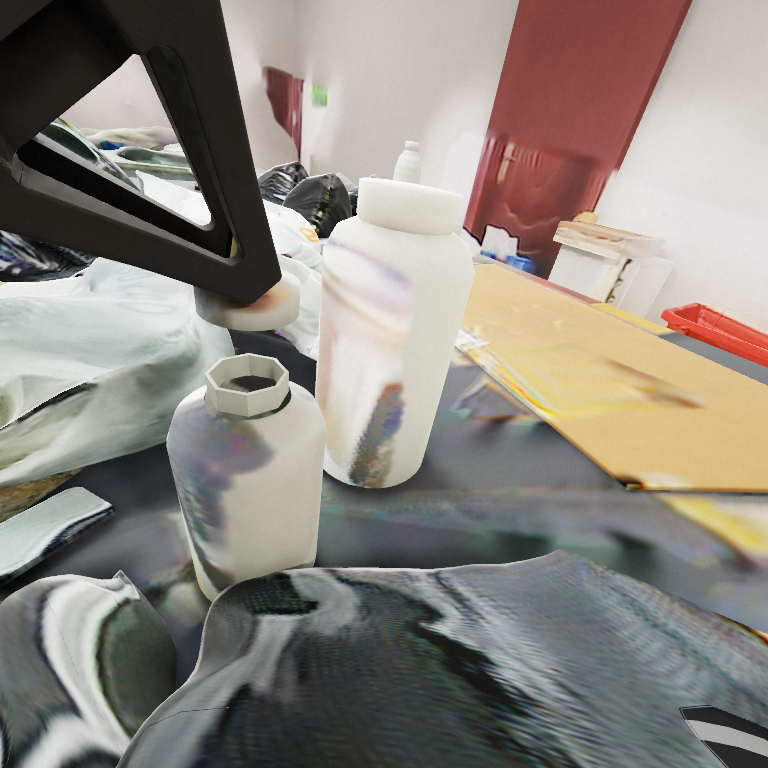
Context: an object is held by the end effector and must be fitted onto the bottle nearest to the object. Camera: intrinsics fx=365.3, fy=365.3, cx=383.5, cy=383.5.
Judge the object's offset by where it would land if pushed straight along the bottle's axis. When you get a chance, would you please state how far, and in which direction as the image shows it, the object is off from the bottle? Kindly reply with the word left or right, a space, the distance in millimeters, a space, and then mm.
right 2.1 mm
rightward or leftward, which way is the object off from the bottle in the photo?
rightward
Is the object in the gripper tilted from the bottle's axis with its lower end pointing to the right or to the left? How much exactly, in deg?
left, 1 degree
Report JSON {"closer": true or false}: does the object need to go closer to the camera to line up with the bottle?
{"closer": true}
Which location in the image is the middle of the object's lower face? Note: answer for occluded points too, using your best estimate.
[249, 311]
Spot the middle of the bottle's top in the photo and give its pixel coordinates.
[247, 372]
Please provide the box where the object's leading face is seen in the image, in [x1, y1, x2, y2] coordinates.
[196, 293, 299, 332]
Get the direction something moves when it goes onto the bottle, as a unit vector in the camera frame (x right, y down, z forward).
[-0.15, 0.83, 0.54]
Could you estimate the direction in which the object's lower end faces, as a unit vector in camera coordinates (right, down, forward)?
[-0.17, 0.83, 0.54]
